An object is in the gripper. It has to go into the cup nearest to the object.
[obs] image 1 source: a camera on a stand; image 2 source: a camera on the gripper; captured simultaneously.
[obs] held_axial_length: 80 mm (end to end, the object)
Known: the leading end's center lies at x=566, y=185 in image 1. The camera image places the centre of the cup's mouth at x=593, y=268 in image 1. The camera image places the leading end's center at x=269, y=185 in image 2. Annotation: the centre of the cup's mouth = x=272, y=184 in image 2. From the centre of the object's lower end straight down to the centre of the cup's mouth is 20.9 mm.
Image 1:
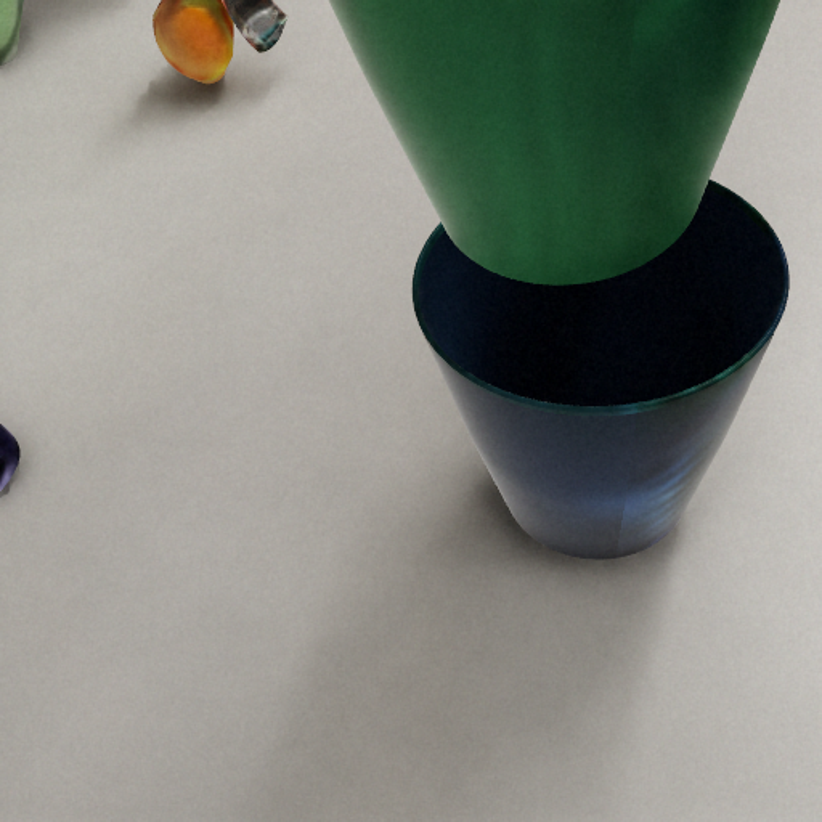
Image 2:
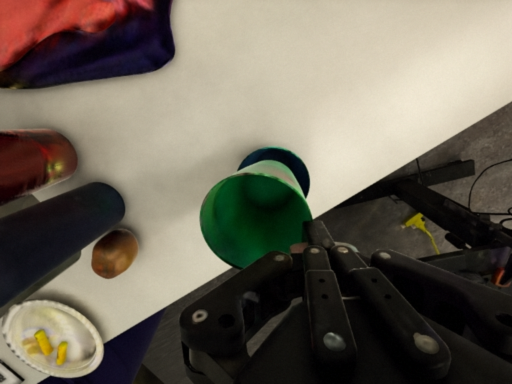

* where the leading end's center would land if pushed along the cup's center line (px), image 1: x=568, y=264
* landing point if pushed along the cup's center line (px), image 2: x=269, y=180
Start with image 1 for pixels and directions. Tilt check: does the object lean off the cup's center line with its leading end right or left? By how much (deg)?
right, 0.7°
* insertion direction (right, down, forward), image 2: [0.07, -0.32, 0.95]
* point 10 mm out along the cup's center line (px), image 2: x=272, y=187
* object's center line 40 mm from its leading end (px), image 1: x=558, y=2
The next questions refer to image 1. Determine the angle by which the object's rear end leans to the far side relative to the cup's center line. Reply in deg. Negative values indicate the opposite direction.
-6.8
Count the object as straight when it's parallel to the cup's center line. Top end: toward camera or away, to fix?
away
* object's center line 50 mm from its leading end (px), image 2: x=262, y=208
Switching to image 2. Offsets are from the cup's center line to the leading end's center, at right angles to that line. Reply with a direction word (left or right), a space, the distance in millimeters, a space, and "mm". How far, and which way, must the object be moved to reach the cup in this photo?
right 3 mm
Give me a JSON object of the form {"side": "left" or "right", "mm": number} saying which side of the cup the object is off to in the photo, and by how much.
{"side": "left", "mm": 3}
